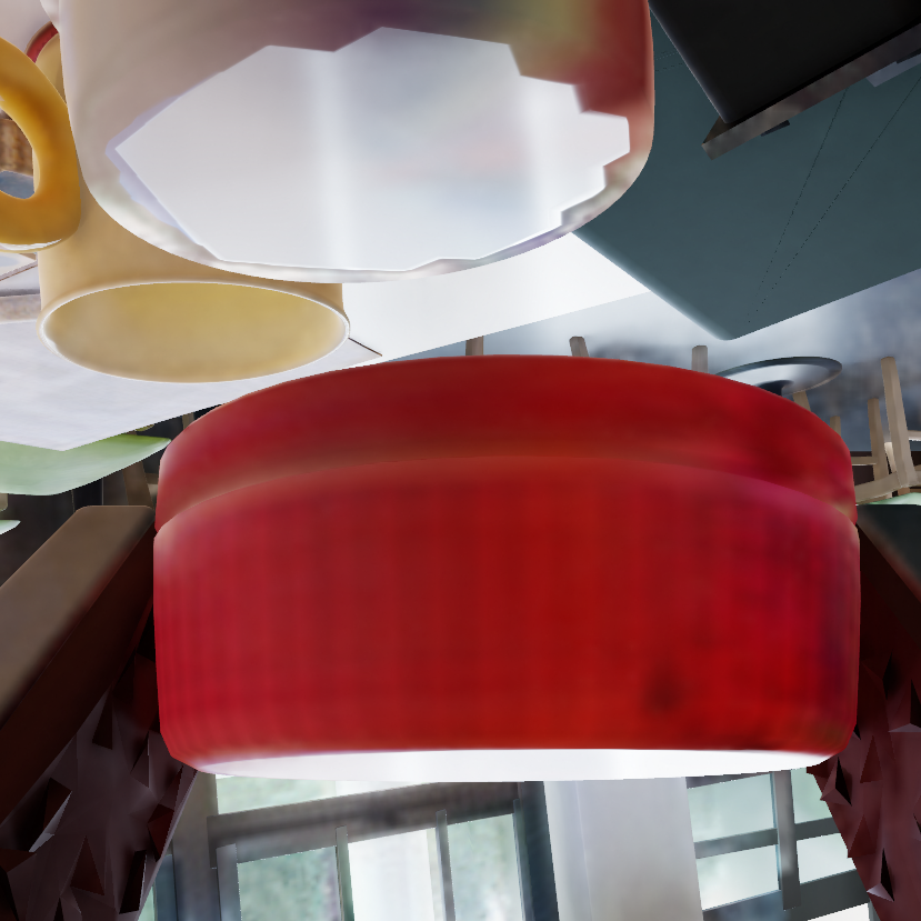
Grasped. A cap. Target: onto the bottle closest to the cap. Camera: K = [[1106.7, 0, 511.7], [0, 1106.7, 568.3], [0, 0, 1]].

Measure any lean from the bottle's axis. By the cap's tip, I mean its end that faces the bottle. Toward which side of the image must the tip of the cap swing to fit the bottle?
Left

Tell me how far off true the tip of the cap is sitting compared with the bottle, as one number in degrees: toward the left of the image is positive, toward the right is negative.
-6°

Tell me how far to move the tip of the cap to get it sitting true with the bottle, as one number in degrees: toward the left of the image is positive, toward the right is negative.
6°

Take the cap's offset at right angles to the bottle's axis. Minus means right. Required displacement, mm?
6 mm

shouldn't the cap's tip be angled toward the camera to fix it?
yes
